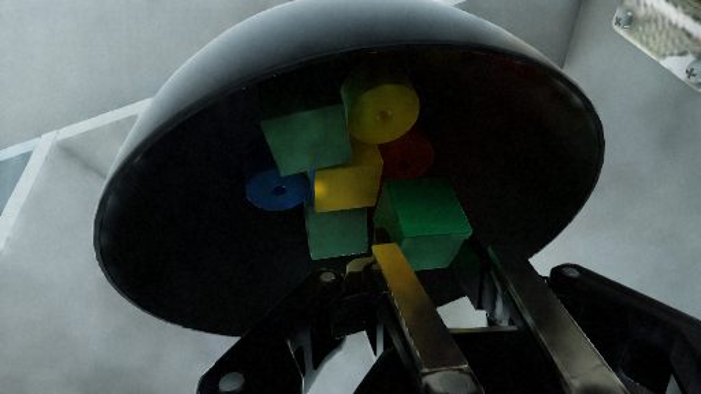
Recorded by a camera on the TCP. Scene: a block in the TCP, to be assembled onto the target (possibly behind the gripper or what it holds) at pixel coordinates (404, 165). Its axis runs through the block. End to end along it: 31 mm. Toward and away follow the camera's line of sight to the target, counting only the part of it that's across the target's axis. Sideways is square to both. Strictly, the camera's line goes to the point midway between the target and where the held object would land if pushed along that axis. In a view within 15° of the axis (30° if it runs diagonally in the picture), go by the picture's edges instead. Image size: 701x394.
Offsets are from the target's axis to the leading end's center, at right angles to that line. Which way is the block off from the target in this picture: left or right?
left

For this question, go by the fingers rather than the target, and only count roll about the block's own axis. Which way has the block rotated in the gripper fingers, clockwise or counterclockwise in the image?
Clockwise

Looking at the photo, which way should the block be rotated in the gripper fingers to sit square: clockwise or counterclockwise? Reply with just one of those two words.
counterclockwise

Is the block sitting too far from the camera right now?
Yes

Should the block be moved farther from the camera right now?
No

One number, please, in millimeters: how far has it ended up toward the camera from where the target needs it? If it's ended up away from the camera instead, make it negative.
-6.0 mm
